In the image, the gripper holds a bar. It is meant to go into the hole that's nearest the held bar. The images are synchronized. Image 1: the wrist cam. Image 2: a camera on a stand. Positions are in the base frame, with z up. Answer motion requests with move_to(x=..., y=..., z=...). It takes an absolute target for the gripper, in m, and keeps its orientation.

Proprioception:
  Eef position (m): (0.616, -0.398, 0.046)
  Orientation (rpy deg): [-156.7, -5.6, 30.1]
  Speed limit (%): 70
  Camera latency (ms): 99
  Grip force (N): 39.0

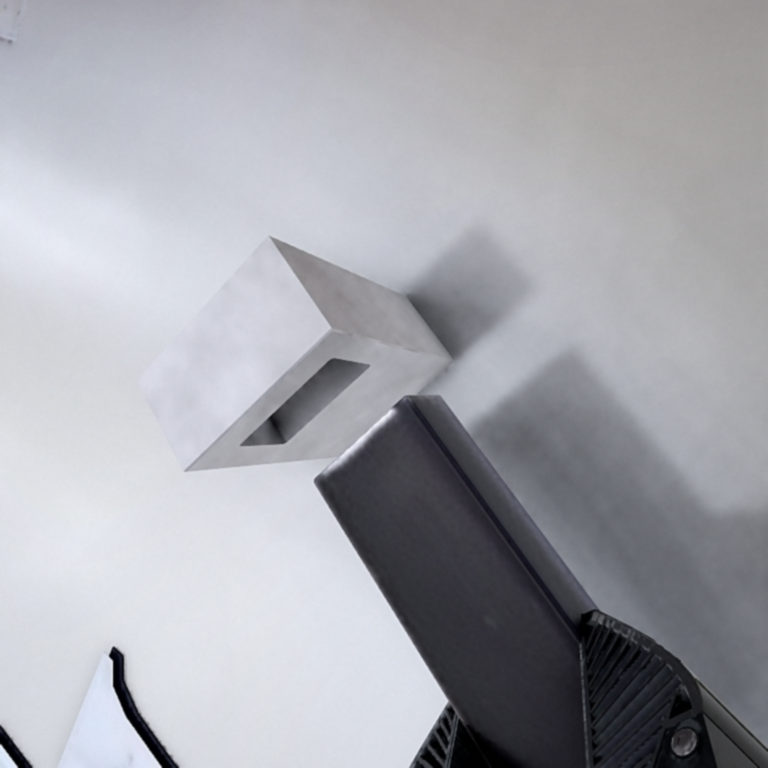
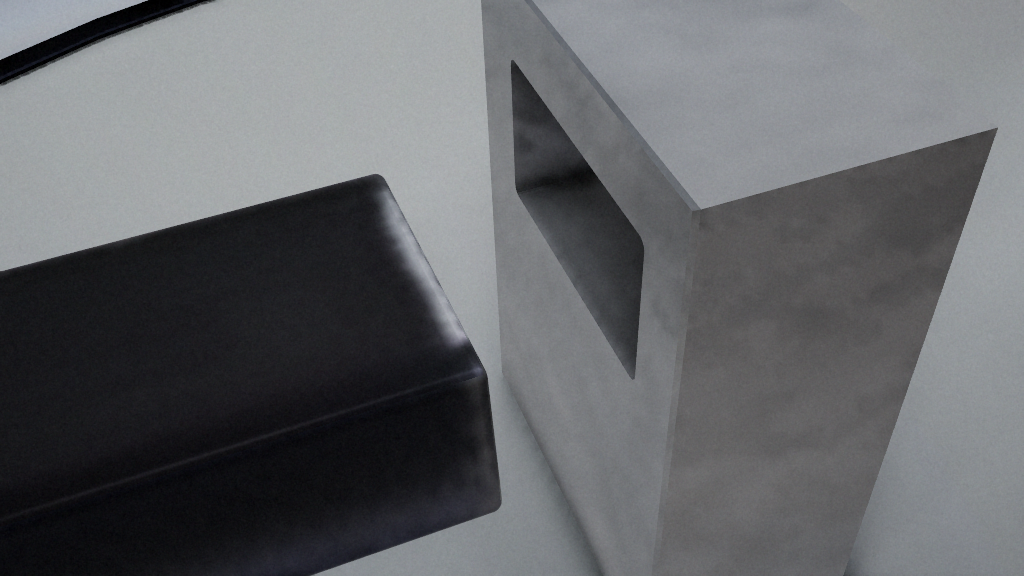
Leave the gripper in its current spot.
move_to(x=0.616, y=-0.398, z=0.046)
